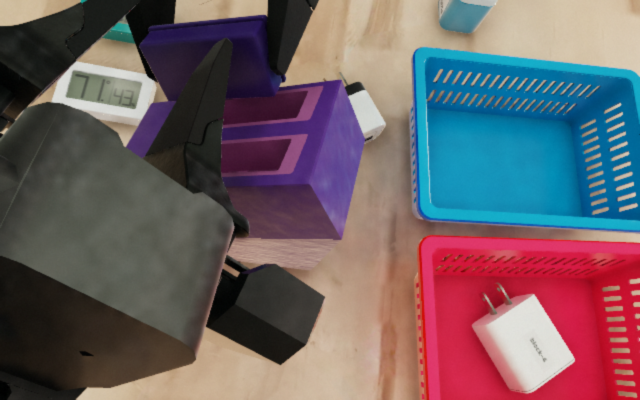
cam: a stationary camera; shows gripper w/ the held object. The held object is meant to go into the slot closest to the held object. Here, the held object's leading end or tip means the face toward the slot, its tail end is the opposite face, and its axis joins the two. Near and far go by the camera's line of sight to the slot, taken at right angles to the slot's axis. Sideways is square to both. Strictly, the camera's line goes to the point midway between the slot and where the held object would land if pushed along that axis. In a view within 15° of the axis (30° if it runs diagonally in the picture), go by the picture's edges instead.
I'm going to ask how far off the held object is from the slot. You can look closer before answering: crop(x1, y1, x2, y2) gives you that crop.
crop(110, 0, 340, 230)
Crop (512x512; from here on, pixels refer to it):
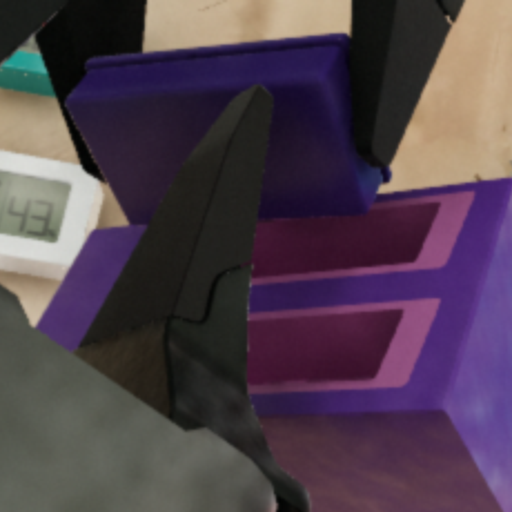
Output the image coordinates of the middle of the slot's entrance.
[305, 244]
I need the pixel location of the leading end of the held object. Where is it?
[258, 204]
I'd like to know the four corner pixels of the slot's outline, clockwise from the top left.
[205, 229], [441, 201], [420, 262], [177, 285]
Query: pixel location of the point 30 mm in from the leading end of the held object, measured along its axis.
[203, 76]
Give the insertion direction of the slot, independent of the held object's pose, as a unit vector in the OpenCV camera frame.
[0.34, 0.59, 0.73]
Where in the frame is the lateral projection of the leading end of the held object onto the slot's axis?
[282, 206]
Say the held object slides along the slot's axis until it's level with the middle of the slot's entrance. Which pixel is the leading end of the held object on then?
[281, 242]
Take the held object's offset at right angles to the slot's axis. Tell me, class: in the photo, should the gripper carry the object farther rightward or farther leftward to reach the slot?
It should carry it farther rightward.
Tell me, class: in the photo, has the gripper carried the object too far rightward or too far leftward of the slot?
It has carried it too far leftward.
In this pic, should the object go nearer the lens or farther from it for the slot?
Nearer
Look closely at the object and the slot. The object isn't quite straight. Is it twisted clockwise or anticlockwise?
anticlockwise
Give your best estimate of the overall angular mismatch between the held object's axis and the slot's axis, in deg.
8°
